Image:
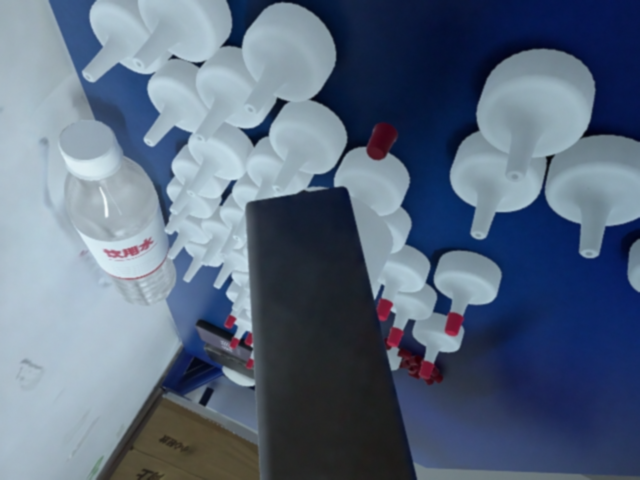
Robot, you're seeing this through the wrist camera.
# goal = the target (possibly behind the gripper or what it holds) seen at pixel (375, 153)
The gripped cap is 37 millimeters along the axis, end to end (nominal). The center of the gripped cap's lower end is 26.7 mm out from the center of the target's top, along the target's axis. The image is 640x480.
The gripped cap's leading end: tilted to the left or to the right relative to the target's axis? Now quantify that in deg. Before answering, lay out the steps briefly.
Leading end at (341, 224)
10 mm back along its center line: (327, 251)
If it were straight, that would be at (328, 251)
The difference has a component of 1.7 px to the left
At about 3.47 px/mm, that's 1.7 / 3.47 = 0.5 mm
Its back end leans asin(0.5 / 10) = 3° that way, so its leading end points to the right
Final answer: Right, 3°
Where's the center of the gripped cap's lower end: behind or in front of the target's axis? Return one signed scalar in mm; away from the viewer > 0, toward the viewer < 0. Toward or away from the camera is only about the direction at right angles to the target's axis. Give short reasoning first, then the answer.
Leading end at (341, 224), target at (375, 153)
Gap along the axis ≈ 26.7 mm
Pushed straight on, it lands at (372, 161)
Its miss has a component of 8.2 px away from the viewer
Scale that way ≈ 2.05 px/mm
Offset = 8.2 / 2.05 = 4.0 mm
Final answer: +4.0
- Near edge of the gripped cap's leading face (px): (355, 196)
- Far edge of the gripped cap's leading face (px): (330, 247)
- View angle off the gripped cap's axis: 60°
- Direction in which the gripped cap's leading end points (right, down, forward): [0.44, -0.78, 0.45]
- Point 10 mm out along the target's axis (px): (364, 176)
